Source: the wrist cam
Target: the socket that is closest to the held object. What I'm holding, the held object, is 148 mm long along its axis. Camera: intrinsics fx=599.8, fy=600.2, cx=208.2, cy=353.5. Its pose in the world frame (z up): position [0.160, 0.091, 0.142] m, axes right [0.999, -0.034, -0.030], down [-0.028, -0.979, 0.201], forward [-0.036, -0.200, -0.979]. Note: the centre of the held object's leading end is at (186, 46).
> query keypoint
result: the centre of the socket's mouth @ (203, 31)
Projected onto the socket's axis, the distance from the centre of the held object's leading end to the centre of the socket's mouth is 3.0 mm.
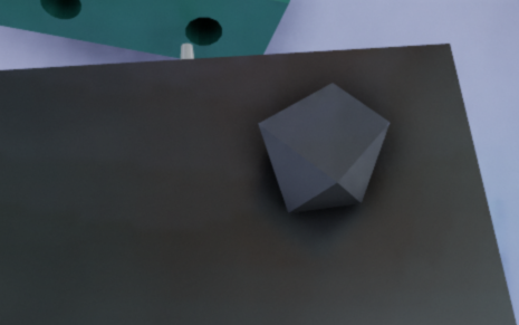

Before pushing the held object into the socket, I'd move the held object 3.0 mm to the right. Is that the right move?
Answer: Not yet. Swing the held object's tail end 13 deg toward the viewer, pivoting on its leading end. Then make that move, and guide it straight in.

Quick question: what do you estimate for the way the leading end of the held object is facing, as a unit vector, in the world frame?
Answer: [-0.02, 0.98, -0.22]

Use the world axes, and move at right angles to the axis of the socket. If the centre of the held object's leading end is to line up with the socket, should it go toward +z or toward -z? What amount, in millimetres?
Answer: 0.1 mm -z
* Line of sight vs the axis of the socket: 47 deg
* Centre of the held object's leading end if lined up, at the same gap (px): (204, 46)
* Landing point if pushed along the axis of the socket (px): (186, 31)
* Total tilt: 13 deg
